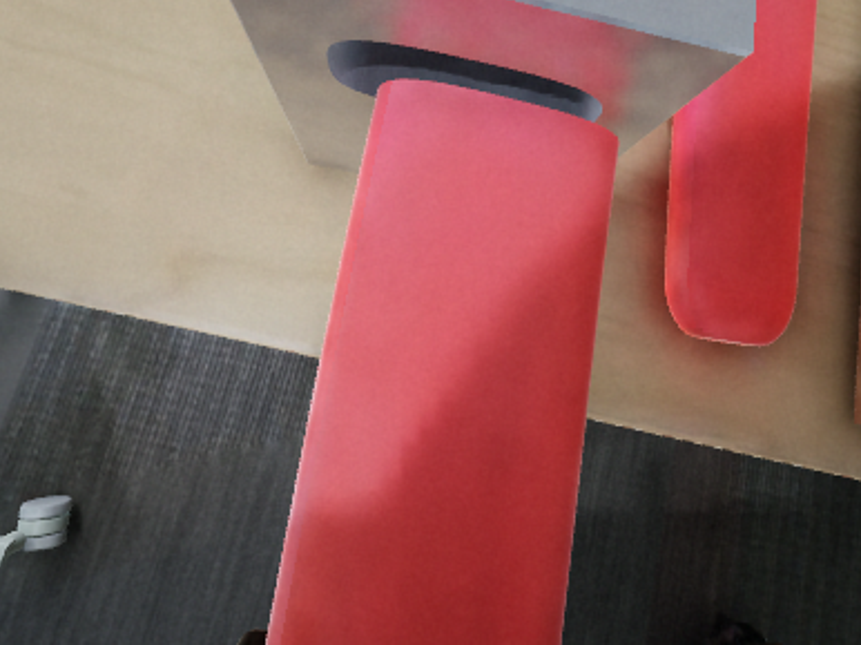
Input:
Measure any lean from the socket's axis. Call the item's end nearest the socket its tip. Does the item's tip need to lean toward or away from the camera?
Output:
It needs to lean toward the camera.
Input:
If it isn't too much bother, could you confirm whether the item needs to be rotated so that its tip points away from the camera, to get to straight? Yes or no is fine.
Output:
No
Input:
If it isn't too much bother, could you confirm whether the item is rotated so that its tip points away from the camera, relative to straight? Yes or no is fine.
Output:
Yes
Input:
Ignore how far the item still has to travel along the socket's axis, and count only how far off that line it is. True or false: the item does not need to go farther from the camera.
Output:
True
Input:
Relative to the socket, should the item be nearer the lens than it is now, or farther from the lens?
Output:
Nearer
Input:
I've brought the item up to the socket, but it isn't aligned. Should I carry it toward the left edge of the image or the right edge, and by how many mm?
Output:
The left edge, 6.4 mm
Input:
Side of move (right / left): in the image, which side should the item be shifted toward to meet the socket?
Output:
Left
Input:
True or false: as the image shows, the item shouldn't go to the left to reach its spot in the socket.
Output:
False
